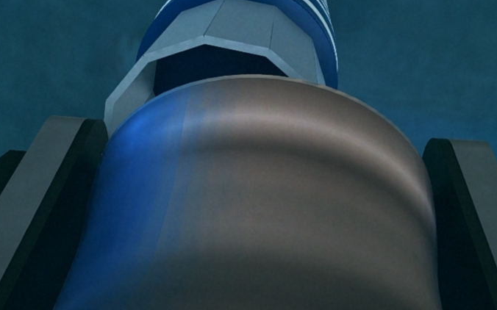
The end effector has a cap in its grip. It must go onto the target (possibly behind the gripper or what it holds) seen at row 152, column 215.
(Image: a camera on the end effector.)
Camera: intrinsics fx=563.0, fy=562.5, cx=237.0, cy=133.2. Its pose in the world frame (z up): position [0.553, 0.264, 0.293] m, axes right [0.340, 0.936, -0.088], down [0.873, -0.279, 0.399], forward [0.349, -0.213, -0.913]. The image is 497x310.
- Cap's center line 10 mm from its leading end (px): (254, 269)
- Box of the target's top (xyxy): [101, 35, 335, 250]
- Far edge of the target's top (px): (199, 248)
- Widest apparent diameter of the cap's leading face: 336 px
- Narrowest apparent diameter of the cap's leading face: 230 px
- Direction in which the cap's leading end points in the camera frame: [0.10, -0.64, 0.76]
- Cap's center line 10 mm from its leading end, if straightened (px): (256, 253)
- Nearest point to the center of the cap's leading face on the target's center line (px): (200, 205)
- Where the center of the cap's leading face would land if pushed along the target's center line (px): (265, 157)
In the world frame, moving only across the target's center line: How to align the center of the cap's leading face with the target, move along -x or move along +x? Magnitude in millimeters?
4 mm -x
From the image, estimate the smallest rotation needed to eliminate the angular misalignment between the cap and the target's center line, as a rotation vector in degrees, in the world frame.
[-6, -15, 0]
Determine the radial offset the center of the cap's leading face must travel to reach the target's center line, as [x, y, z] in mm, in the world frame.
[-3.6, -7.8, 0.0]
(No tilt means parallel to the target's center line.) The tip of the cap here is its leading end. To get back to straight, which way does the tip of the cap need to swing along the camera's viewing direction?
Away from the camera
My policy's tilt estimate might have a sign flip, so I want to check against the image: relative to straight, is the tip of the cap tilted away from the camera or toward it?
The tip is tilted toward the camera.
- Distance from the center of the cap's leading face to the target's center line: 9 mm
